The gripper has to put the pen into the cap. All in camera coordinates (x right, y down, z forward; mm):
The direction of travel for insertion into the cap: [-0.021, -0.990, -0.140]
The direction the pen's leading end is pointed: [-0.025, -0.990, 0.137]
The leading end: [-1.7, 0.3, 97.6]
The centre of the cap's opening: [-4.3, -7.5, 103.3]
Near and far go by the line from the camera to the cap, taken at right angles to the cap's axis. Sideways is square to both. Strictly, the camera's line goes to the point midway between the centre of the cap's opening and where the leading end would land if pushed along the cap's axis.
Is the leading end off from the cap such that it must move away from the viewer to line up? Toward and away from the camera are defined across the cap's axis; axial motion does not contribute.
yes

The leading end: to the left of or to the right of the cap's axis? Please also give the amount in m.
right, 0.002 m

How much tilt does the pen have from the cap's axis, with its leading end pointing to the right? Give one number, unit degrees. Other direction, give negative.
0.2

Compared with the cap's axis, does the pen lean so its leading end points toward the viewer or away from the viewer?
away
